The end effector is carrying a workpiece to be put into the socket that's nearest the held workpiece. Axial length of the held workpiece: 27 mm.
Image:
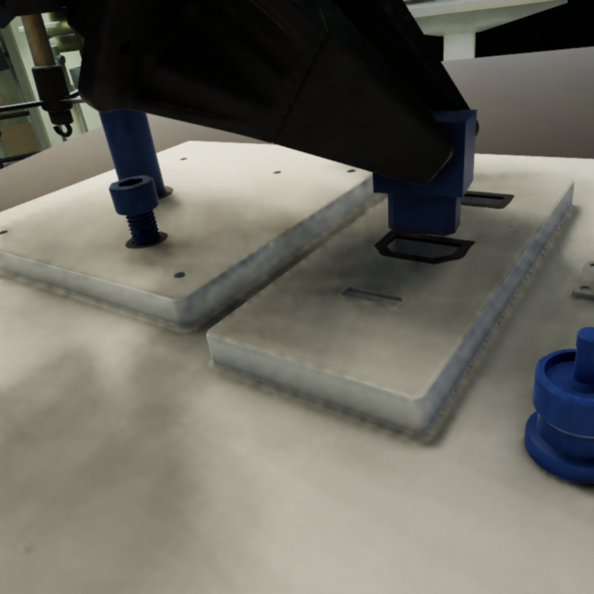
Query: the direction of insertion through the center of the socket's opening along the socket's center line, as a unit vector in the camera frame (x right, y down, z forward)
[0.12, 0.87, 0.48]
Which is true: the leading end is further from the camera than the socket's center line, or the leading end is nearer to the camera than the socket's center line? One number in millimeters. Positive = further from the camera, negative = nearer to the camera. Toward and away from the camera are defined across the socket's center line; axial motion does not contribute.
-2.4
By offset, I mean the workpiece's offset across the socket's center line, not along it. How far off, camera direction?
2.4 mm too close to the camera.
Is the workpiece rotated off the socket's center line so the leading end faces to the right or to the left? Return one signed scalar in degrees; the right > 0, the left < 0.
-1
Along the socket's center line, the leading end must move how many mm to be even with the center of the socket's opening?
6.4 mm
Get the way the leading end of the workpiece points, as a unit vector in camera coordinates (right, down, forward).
[0.11, 0.87, 0.49]
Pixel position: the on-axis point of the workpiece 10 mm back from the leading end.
(423,188)
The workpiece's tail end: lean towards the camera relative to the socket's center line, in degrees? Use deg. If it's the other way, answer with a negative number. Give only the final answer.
0
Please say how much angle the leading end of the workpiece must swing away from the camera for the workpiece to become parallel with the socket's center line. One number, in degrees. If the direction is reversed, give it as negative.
0
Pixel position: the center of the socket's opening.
(420,246)
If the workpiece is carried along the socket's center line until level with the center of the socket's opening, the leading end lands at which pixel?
(423,250)
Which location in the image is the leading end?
(422,227)
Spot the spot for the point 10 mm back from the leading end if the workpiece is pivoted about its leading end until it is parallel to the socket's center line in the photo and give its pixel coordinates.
(422,188)
